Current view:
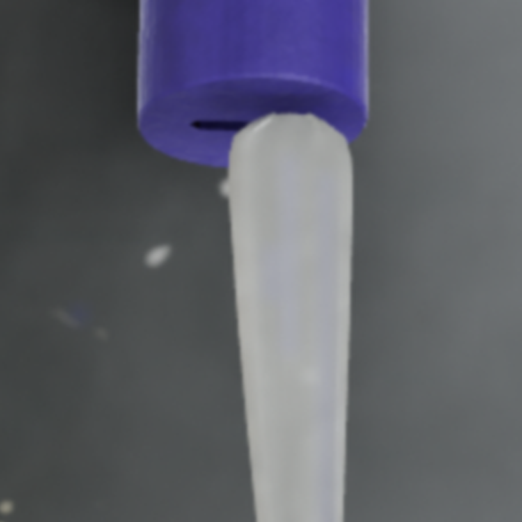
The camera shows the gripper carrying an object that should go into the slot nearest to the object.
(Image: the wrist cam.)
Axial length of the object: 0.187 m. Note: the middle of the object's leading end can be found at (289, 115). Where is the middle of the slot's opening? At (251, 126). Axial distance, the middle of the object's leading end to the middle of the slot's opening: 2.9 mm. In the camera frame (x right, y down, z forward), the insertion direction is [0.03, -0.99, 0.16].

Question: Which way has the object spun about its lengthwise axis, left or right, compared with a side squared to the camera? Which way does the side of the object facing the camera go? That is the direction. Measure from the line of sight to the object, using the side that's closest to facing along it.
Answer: right
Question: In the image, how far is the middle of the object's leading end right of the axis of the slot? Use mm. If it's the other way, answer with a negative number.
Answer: 5
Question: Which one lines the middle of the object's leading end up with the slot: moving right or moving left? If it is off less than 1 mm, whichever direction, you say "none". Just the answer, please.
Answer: left
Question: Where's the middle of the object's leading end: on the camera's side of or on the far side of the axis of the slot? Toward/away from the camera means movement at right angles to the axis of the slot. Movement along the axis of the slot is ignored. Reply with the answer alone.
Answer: camera's side
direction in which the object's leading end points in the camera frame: [0.01, -0.98, 0.19]
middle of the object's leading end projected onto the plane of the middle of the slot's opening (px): (289, 94)
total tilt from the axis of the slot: 2 degrees
